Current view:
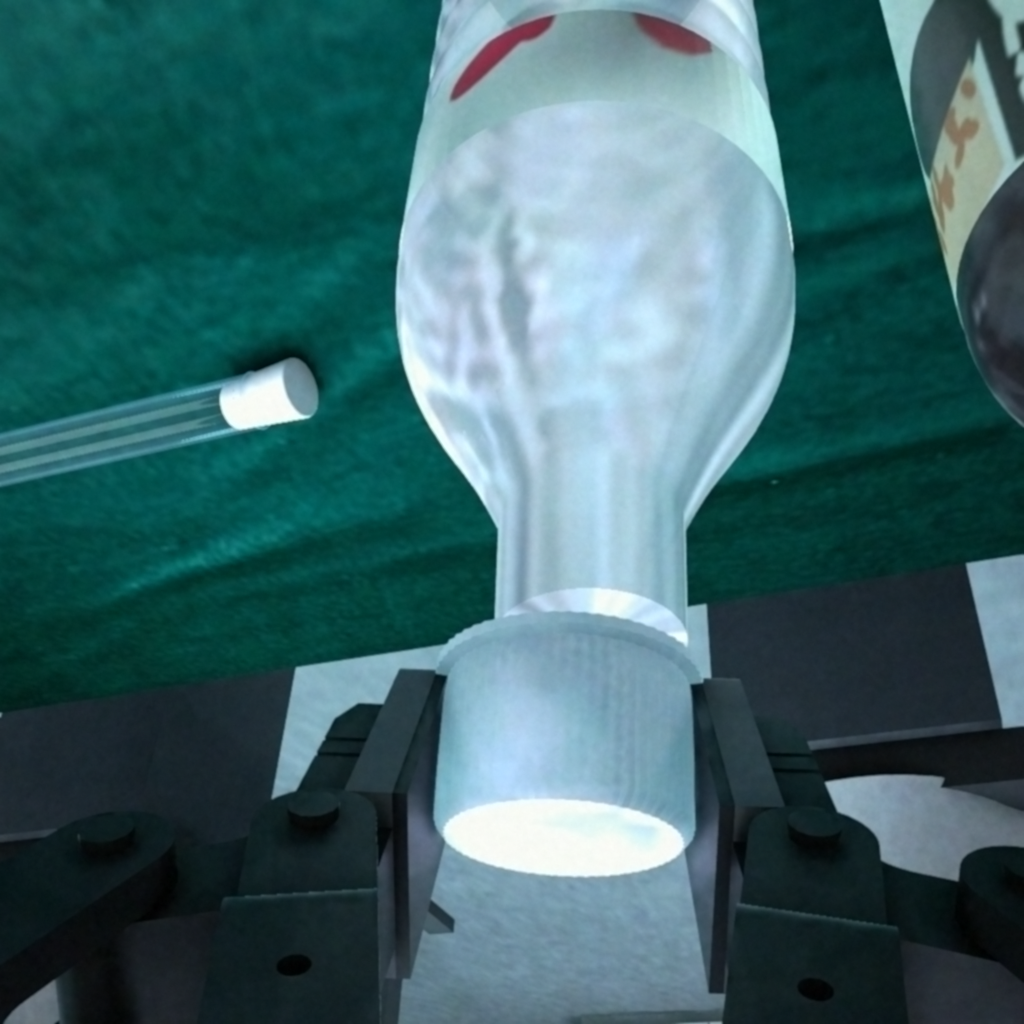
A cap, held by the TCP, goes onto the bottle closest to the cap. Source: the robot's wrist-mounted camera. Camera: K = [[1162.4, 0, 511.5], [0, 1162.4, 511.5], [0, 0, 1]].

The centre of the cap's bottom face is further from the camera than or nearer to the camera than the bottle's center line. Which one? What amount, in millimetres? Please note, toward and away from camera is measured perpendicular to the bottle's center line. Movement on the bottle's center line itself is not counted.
Nearer, 2 mm
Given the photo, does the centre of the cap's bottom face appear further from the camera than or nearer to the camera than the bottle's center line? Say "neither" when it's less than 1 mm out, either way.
Nearer
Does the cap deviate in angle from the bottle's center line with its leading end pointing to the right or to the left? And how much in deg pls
Right, 1°
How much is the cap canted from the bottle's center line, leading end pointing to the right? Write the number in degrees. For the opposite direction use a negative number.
1
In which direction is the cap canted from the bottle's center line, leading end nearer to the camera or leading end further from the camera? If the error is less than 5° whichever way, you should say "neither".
neither
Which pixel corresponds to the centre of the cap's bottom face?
(568, 674)
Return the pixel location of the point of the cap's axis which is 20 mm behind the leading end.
(563, 824)
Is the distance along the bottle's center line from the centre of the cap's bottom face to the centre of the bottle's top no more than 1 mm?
No
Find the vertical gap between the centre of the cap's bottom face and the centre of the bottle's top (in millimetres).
6 mm
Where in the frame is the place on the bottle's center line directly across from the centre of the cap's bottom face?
(590, 681)
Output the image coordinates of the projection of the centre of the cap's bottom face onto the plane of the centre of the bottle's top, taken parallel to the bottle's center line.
(569, 637)
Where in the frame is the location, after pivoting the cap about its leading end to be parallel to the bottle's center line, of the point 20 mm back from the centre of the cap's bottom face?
(565, 820)
